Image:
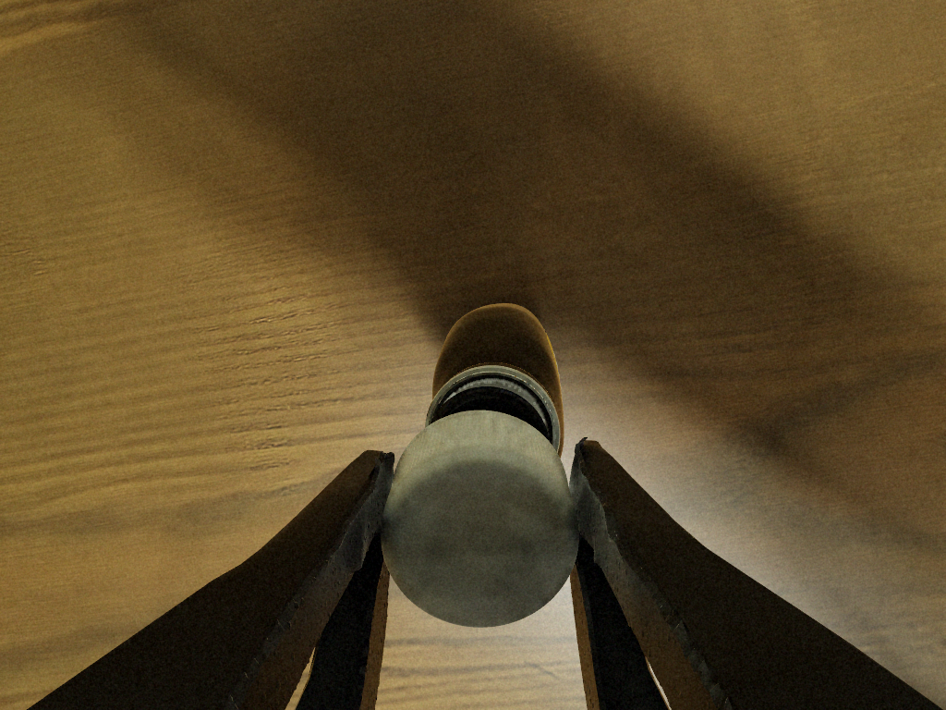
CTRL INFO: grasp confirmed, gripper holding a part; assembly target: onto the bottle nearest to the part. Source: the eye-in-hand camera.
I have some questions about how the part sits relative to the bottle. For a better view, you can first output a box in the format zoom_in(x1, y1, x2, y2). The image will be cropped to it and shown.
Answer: zoom_in(280, 320, 630, 670)
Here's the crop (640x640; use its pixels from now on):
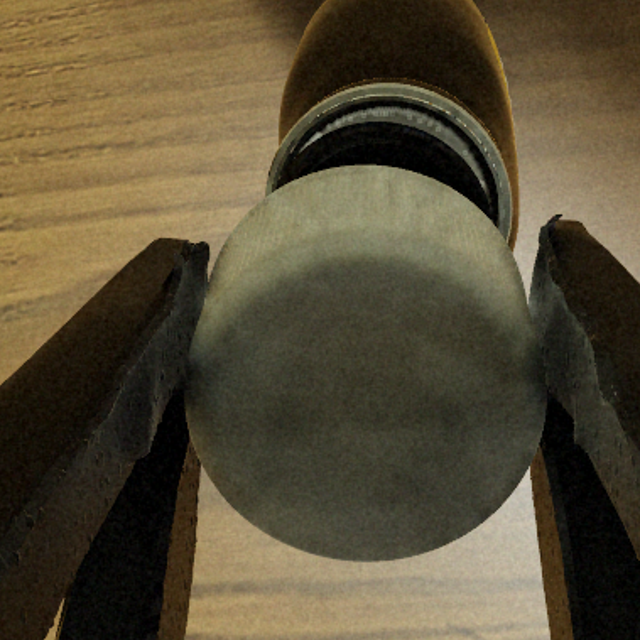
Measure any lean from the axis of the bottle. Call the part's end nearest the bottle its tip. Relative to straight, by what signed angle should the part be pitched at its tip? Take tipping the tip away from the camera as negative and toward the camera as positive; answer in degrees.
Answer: -5°
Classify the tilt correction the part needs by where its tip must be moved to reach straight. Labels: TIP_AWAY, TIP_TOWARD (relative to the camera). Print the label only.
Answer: TIP_AWAY
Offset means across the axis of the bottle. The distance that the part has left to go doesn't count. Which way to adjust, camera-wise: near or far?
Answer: Near.
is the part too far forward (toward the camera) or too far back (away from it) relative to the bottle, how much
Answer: too far back, 3.6 mm
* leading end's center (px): (365, 317)
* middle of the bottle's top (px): (378, 235)
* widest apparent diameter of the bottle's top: 231 px
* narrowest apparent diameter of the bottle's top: 220 px
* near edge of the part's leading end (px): (409, 169)
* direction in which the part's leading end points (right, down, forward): [0.01, -0.21, 0.98]
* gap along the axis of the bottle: 14.6 mm
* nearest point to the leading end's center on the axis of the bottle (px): (365, 278)
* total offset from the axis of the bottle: 3.7 mm
